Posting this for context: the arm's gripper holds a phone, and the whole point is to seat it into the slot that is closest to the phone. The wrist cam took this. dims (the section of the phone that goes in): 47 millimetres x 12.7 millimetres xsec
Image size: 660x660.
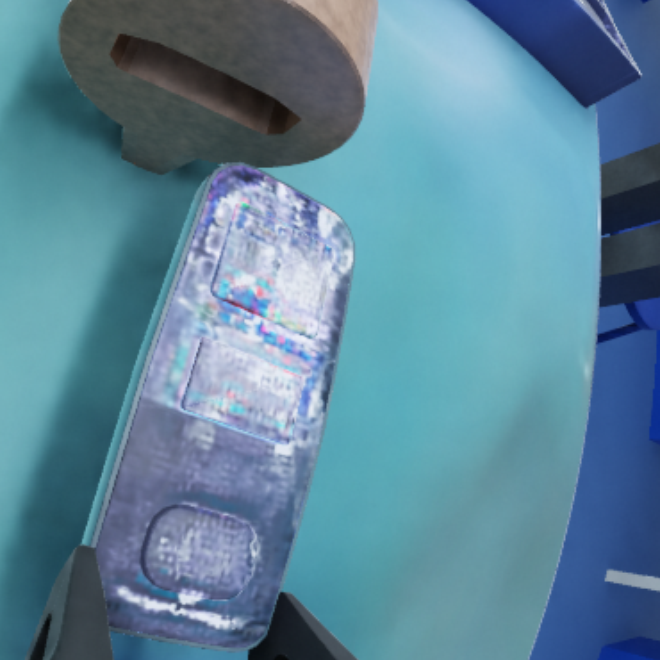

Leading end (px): (286, 193)
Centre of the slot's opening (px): (205, 86)
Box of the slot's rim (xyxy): [109, 34, 298, 134]
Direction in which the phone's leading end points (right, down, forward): [0.27, -0.89, 0.38]
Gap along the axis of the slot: 15 mm
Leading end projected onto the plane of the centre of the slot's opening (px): (297, 146)
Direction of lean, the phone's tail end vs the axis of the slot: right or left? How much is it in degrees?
Left, 1°
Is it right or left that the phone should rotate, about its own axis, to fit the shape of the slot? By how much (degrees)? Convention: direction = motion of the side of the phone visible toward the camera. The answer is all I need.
0°
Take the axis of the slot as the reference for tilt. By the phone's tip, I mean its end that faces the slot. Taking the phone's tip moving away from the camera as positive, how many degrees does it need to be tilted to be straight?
-7°
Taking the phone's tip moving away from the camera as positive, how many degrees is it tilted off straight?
7°
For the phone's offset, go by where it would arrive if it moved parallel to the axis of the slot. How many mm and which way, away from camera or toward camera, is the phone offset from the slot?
16 mm away from the camera.
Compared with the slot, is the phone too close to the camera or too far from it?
Too far
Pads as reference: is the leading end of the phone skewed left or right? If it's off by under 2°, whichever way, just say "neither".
neither
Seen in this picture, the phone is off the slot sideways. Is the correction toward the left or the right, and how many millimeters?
Toward the left, 28 mm
